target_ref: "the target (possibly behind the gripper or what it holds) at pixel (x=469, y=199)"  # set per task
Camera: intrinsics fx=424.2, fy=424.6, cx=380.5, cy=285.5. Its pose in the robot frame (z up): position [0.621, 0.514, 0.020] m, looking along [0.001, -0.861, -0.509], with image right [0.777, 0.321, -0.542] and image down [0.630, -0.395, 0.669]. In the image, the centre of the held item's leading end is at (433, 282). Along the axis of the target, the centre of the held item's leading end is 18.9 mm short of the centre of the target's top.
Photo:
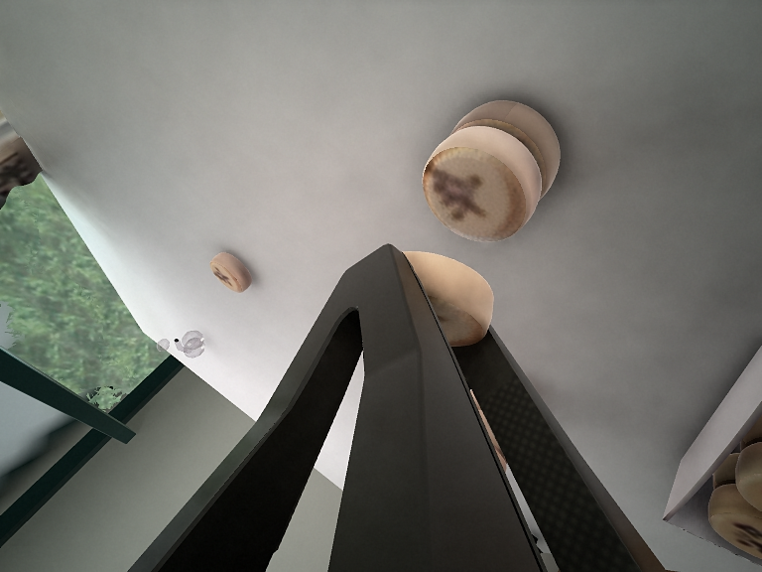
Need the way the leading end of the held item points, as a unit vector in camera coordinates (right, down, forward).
[0.30, -0.86, 0.42]

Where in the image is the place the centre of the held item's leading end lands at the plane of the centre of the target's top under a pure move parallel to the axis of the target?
(471, 229)

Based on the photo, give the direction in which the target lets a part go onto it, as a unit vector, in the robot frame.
[0.00, 0.00, -1.00]

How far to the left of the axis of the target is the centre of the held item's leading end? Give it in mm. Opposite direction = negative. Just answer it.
-4.4

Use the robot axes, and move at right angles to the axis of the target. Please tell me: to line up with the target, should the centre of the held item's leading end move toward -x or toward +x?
-x

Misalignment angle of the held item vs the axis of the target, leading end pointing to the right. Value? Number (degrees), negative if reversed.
-17

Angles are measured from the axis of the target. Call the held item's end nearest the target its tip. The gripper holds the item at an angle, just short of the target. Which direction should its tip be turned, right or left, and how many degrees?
Right, 17 degrees

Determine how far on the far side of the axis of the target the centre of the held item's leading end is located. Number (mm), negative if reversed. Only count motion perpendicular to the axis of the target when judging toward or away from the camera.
7.4

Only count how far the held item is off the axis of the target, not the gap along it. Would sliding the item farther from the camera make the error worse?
Yes

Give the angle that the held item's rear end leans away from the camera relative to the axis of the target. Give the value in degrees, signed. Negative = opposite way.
6

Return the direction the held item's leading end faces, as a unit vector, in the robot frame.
[-0.31, 0.07, -0.95]

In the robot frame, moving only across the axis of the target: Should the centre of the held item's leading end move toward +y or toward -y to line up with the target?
+y
